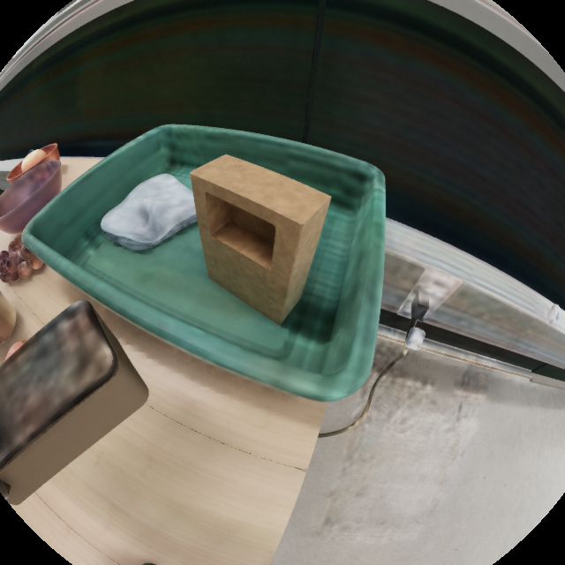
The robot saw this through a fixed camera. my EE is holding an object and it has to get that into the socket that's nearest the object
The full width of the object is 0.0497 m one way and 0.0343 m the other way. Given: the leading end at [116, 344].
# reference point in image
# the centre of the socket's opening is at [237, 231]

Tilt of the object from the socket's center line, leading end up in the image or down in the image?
Down
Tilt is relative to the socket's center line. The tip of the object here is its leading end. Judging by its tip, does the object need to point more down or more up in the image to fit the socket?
up
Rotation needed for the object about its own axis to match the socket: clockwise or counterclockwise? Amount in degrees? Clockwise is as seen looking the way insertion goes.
9° clockwise
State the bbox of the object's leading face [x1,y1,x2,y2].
[87, 296, 152, 392]
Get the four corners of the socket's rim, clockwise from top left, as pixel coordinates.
[204, 191], [276, 226], [270, 271], [210, 234]
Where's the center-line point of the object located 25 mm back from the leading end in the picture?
[79, 374]
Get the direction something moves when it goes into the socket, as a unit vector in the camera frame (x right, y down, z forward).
[0.55, -0.64, 0.54]
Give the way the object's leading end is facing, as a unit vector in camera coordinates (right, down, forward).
[0.64, -0.52, 0.57]
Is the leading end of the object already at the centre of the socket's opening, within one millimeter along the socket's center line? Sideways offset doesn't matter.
No
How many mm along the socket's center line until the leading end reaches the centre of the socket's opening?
92 mm
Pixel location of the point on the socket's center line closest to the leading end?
[115, 344]
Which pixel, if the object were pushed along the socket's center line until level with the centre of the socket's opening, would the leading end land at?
[237, 231]
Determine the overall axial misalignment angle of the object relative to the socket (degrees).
9
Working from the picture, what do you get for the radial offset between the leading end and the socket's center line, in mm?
1
